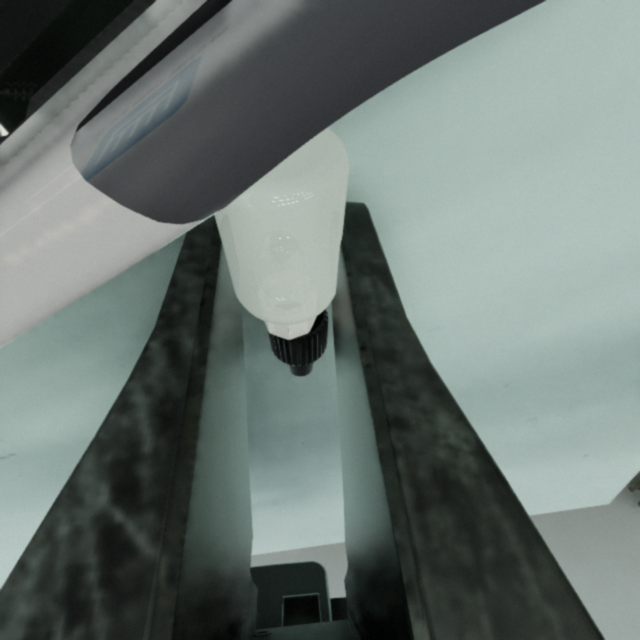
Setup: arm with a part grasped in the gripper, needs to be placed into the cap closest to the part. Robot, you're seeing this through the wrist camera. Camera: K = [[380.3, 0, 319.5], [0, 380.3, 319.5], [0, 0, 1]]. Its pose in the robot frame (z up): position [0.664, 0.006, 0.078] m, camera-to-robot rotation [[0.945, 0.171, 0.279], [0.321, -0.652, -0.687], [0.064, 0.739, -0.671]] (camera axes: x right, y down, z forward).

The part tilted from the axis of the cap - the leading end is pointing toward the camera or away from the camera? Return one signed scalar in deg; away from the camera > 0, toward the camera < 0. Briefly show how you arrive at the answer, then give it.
If it were straight, the part would be seen about 43° from end-on
It's seen about 34° from end-on
Its rear end leans 43 - 34 = 9° toward the camera, so its leading end points away from the camera
So: 9
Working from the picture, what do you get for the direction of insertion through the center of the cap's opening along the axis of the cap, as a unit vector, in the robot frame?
[0.33, -0.94, 0.00]
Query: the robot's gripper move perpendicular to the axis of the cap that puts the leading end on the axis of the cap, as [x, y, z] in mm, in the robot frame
[1.3, 0.4, -8.4]
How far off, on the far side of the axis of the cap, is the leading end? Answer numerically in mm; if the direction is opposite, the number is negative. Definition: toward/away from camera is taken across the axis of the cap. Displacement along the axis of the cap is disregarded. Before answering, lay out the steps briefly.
Leading end at (289, 316), cap at (296, 314)
Gap along the axis ≈ 8.4 mm
Pushed straight in, it lands at (292, 340)
Its miss has a component of 24.9 px toward the camera
Scale that way ≈ 2.98 px/mm
Offset = 24.9 / 2.98 = 8.4 mm
So: -8.4
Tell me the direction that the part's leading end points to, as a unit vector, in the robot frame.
[0.31, -0.94, -0.15]
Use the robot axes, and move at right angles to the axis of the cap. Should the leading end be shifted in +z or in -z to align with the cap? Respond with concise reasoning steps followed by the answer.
Move right ≈ 1.7 mm, along [0.94, 0.33, -0.05]
Move away from the camera ≈ 8.3 mm, along [-0.04, -0.02, -1.00]
z: 1.7 × -0.05 + 8.3 × -1.0 = -8.4 mm
So: -z
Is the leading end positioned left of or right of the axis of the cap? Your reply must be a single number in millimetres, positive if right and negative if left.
-1.7
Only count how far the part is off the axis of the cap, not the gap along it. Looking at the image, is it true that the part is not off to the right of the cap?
Yes
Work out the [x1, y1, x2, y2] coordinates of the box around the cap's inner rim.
[270, 296, 323, 335]
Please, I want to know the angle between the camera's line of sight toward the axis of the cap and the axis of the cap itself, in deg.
43°
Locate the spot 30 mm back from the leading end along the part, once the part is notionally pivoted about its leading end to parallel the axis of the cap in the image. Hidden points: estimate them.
(277, 195)
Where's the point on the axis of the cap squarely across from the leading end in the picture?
(294, 291)
